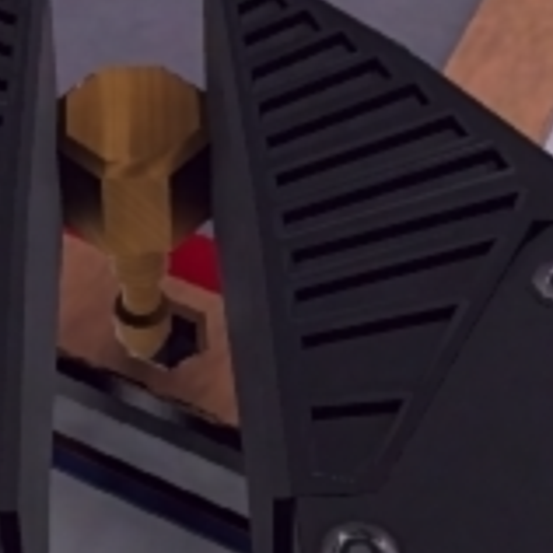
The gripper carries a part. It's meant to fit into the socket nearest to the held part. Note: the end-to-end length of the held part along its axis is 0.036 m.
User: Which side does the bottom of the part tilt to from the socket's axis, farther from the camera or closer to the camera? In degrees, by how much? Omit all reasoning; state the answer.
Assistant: 0°
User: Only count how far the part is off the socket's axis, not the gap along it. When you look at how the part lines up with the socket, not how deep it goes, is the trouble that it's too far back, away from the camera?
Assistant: No
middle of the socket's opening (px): (167, 333)
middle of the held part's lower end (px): (144, 351)
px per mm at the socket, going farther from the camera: 7.2
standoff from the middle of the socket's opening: 2.2 mm
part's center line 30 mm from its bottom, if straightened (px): (137, 160)
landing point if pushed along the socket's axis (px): (144, 363)
